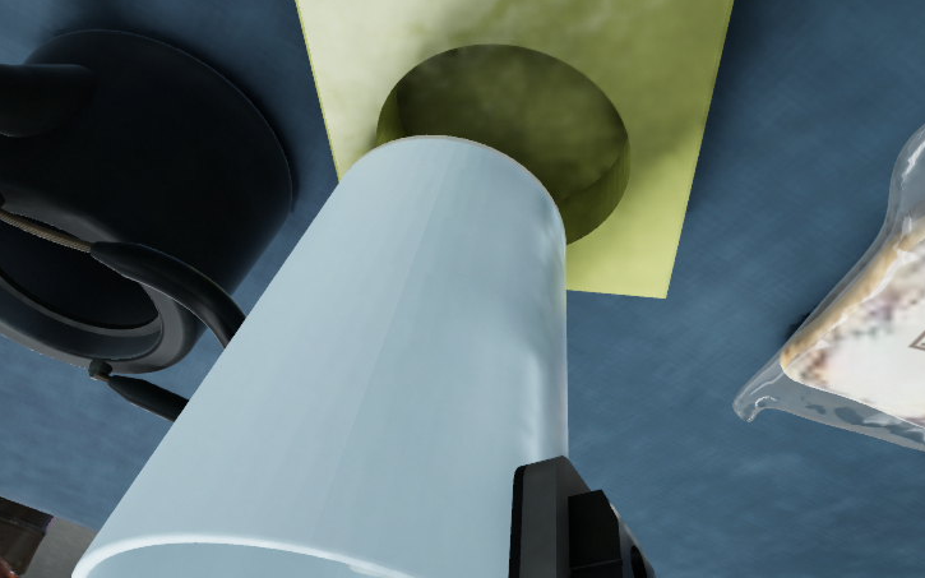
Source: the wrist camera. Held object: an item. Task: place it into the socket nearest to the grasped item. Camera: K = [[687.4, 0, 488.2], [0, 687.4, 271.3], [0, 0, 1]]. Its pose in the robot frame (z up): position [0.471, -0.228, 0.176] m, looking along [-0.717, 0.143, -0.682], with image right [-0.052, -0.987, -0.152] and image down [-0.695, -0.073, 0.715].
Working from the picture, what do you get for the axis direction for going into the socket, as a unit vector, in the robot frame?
[0.00, 0.00, -1.00]

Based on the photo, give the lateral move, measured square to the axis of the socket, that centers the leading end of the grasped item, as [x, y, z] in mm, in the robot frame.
[14.6, -12.8, 0.0]

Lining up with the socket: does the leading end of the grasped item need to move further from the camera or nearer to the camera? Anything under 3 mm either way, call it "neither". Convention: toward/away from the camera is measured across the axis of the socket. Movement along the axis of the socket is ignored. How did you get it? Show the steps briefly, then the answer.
Leading end at (447, 238), socket at (500, 162)
Gap along the axis ≈ 14.5 mm
Pushed straight in, it lands at (457, 202)
Its miss has a component of 49.4 px further from the camera
Scale that way ≈ 2.84 px/mm
Offset = 49.4 / 2.84 = 17.4 mm
So: Nearer

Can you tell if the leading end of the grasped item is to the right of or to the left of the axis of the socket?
Left

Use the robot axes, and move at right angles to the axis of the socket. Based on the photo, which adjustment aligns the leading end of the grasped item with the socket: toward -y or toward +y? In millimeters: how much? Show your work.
Move to the right ≈ 8.6 mm, along [-0.26, -0.97, 0.00]
Move further from the camera ≈ -17.4 mm, along [-0.97, 0.26, 0.00]
y: 8.6 × -0.97 + -17.4 × 0.26 = -12.9 mm
So: -y, 12.9 mm

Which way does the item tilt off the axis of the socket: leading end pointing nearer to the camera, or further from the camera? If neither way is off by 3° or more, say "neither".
Further

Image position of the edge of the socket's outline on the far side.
(476, 249)

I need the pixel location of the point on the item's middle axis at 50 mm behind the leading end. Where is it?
(403, 384)

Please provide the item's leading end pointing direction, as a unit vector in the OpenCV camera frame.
[0.14, -0.66, 0.74]

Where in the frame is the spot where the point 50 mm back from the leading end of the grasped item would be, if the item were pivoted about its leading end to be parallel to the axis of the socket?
(403, 395)

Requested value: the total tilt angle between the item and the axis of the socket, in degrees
5°
